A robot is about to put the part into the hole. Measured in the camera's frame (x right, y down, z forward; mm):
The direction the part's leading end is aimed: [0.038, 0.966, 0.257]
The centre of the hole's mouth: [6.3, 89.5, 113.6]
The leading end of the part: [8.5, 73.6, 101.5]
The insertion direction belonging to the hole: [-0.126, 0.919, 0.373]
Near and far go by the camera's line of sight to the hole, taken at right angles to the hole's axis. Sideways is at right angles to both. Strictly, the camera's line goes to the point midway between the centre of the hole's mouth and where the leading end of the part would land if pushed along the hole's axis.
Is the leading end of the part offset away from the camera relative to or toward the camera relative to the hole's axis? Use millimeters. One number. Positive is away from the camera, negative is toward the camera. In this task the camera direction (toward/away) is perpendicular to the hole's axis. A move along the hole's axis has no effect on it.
-5.1
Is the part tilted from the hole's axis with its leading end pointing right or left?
right
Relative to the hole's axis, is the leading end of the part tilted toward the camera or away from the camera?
toward
